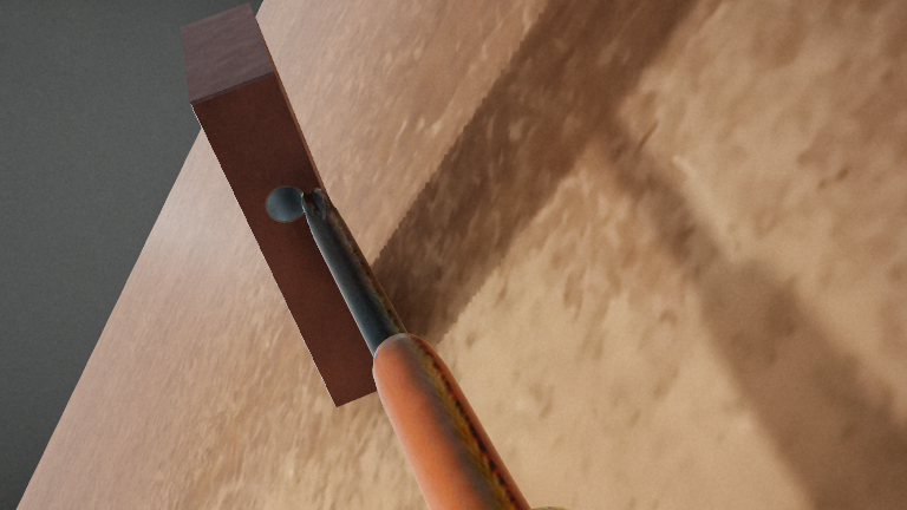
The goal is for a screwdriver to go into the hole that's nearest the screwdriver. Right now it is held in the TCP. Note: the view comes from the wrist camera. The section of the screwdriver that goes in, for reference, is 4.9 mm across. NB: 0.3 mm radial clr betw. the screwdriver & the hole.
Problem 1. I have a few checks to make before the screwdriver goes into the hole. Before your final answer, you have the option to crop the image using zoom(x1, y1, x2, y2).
zoom(220, 120, 410, 310)
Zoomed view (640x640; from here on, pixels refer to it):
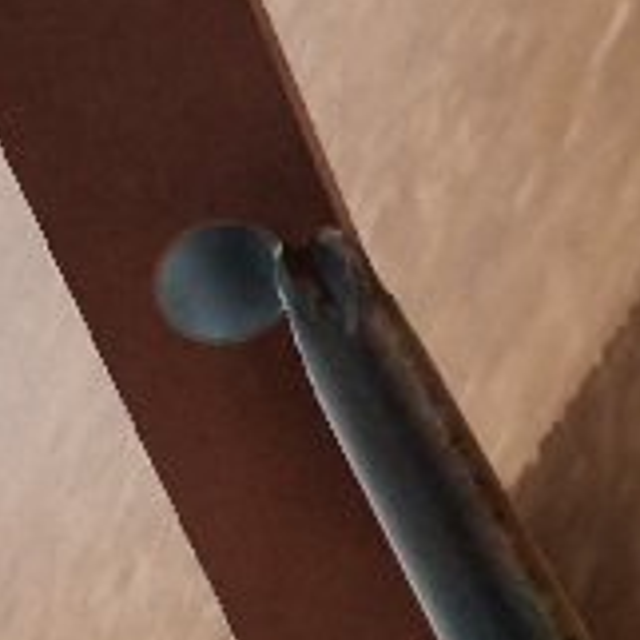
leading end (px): (309, 255)
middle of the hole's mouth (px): (224, 282)
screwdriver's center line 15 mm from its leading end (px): (409, 443)
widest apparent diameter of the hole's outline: 126 px
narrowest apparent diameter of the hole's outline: 111 px
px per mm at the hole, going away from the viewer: 20.4
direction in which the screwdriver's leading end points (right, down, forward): [-0.38, -0.54, 0.75]
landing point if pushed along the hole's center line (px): (302, 234)
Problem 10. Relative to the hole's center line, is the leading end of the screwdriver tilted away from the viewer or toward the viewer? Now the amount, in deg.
5 degrees toward
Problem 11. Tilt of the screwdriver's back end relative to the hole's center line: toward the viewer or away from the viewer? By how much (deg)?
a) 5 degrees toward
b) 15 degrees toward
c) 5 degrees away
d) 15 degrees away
c
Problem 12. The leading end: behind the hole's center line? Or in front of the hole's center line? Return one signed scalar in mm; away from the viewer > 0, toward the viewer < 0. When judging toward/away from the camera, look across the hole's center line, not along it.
-1.2
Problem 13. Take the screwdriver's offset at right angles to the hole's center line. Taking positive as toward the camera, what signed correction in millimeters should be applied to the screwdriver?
-1.2 mm
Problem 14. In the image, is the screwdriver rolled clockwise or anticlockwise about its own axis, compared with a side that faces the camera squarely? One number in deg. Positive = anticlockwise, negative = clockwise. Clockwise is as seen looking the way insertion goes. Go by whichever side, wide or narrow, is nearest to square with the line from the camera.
-4
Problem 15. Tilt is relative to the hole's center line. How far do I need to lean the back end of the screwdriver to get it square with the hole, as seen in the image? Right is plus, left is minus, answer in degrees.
-5°
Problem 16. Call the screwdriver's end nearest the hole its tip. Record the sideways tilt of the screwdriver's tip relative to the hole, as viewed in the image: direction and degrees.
Left, 5°
